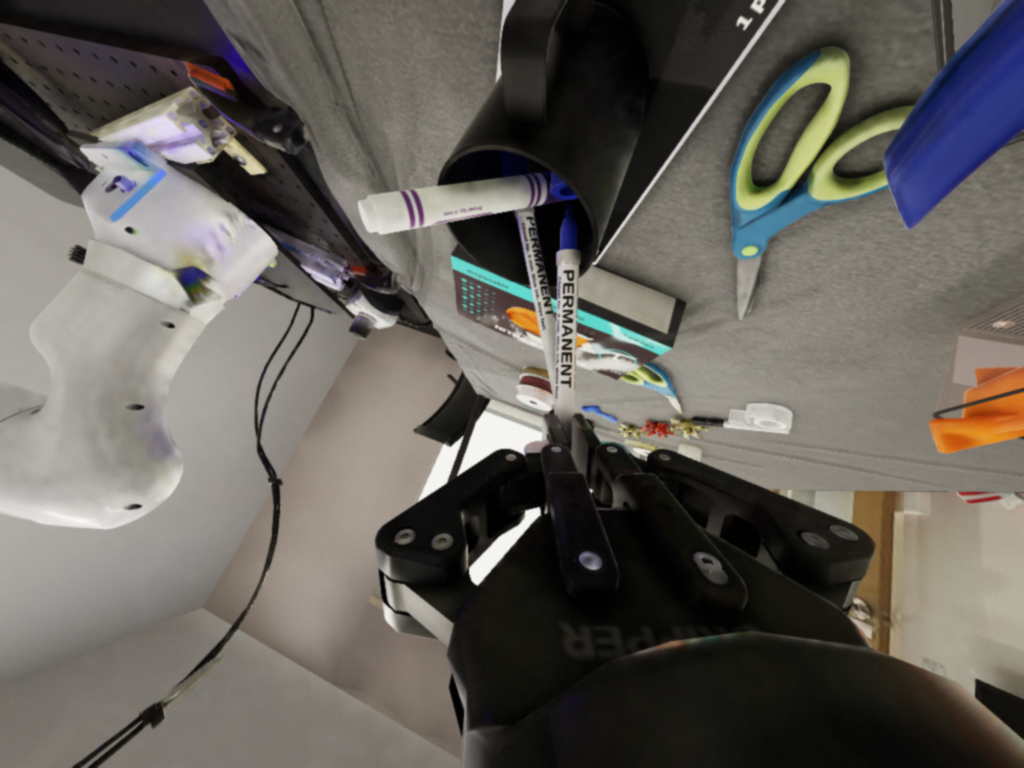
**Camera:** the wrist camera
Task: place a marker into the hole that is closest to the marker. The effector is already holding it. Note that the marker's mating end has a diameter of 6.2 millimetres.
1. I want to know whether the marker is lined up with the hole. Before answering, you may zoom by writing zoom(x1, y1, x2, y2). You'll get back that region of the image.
zoom(510, 150, 620, 260)
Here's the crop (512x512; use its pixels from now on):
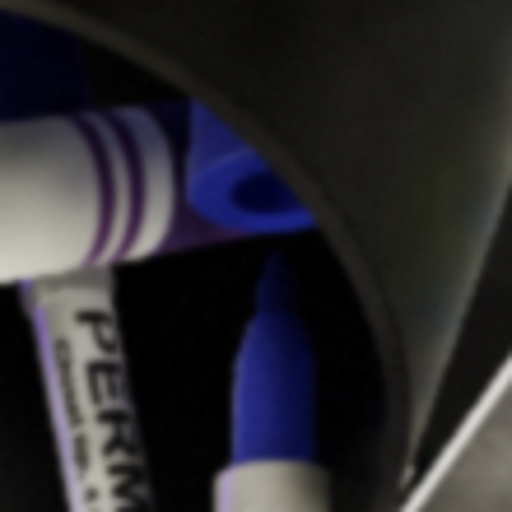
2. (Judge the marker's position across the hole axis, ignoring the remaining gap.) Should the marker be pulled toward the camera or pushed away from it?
pushed
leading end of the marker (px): (277, 255)
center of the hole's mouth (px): (276, 192)
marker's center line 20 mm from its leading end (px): (272, 450)
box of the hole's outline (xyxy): [232, 170, 321, 213]
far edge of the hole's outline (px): (276, 213)
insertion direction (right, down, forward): [0.01, -0.99, -0.12]
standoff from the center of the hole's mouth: 7.8 mm
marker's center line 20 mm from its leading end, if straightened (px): (271, 451)
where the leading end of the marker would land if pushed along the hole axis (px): (279, 177)
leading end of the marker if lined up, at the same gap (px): (274, 268)
